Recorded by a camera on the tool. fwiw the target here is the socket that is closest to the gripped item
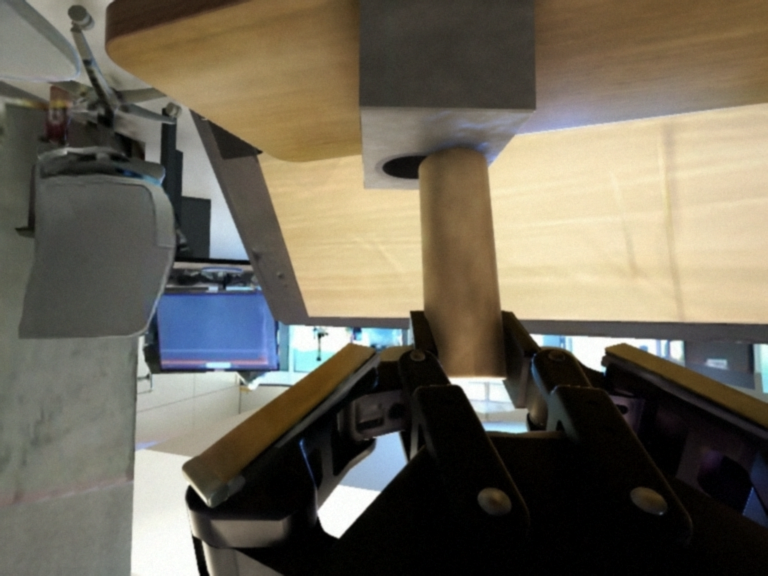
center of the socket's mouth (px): (415, 168)
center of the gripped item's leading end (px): (452, 167)
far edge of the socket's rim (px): (417, 178)
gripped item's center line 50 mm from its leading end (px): (459, 277)
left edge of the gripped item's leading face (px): (418, 169)
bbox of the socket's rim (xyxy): [382, 155, 449, 179]
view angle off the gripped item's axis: 58 degrees
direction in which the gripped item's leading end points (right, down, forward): [-0.01, -0.96, 0.28]
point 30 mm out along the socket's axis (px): (415, 233)
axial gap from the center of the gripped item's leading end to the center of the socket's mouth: 3.3 mm
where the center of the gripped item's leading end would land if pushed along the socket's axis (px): (452, 159)
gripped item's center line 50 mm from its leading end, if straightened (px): (453, 282)

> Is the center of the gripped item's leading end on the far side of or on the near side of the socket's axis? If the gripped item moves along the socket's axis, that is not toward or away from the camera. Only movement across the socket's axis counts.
near side

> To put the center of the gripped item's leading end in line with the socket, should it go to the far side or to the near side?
far side

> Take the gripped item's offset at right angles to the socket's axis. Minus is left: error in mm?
16.2 mm

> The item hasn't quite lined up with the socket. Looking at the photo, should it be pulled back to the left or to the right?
It should be pulled back to the left.

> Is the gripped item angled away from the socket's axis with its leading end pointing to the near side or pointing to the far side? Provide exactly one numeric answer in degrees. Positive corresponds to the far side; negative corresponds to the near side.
13

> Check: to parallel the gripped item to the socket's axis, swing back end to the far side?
yes

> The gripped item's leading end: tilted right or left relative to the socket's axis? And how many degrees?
left, 2 degrees

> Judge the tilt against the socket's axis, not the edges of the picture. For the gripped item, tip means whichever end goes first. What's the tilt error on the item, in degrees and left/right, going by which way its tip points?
2° left
